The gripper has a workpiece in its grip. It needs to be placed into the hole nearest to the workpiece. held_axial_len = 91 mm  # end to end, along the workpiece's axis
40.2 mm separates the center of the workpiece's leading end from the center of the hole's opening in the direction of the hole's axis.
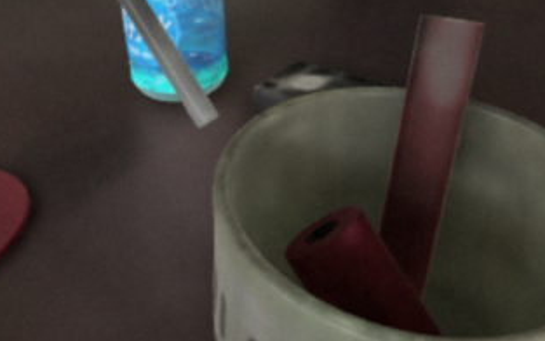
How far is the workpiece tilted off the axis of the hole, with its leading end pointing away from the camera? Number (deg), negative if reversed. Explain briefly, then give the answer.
If it were straight, the workpiece would be seen about 90° from end-on
It's seen about 91° from end-on
Its rear end leans 91 - 90 = 1° away from the camera, so its leading end points towards the camera
Answer: -1
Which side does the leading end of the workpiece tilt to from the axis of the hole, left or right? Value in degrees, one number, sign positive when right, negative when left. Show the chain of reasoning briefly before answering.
Leading end at (209, 122)
30 mm back along its center line: (150, 28)
If it were straight, that would be at (149, 28)
The difference has a component of 1.0 px right
At about 3.72 px/mm, that's 1.0 / 3.72 = 0.3 mm
Its rear end leans asin(0.3 / 30) = 1° that way, so its leading end points left
Answer: -1
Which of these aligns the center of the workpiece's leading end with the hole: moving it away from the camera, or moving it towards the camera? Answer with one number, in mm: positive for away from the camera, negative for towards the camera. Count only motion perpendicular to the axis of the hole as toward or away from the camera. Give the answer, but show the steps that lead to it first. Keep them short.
Leading end at (209, 122), hole at (322, 231)
Gap along the axis ≈ 40.2 mm
Pushed straight in, it lands at (291, 252)
Its miss has a component of 0.4 px towards the camera
Scale that way ≈ 1.09 px/mm
Offset = 0.4 / 1.09 = 0.4 mm
Answer: 0.4
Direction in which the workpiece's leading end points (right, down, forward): [0.53, 0.84, -0.06]
